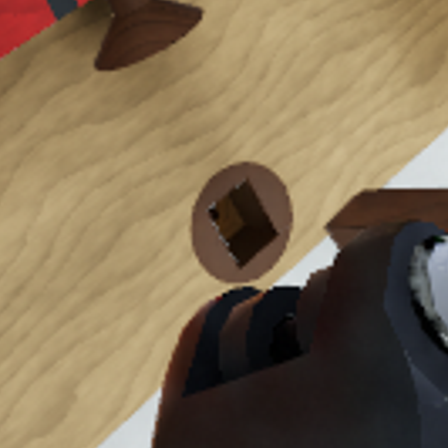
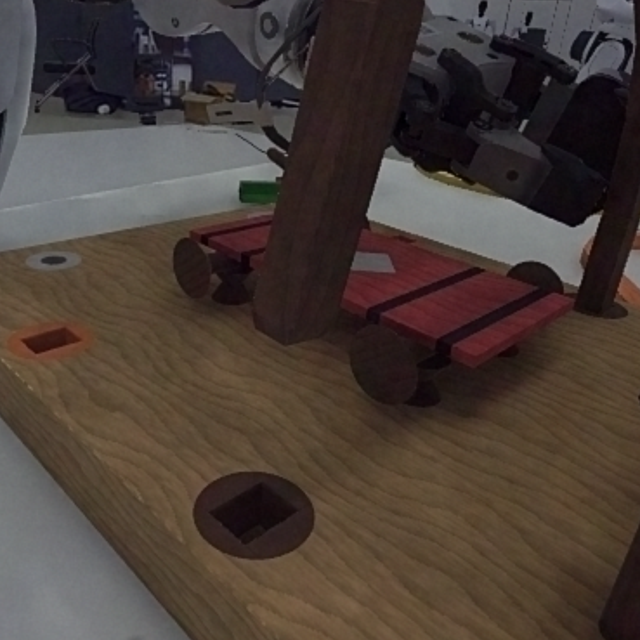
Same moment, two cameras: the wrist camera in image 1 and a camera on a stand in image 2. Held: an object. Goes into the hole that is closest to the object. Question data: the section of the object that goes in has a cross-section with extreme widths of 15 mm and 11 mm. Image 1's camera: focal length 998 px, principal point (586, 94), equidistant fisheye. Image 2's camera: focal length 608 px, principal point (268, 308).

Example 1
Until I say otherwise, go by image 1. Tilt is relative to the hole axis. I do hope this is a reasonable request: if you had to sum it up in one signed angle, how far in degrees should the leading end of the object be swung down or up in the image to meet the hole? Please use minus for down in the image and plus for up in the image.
+8°
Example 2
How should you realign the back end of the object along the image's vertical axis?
Tilt it down
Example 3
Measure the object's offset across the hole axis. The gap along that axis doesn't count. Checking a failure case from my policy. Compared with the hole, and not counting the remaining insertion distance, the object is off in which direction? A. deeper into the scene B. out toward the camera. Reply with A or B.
B
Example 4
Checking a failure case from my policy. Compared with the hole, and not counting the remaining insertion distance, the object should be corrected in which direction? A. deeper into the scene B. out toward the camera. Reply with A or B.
A
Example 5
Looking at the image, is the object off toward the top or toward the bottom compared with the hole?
It's off toward the top of the image.
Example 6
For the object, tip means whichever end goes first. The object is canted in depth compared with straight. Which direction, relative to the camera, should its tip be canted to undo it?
Toward the camera
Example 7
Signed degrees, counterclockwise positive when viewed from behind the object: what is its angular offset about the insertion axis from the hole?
+4
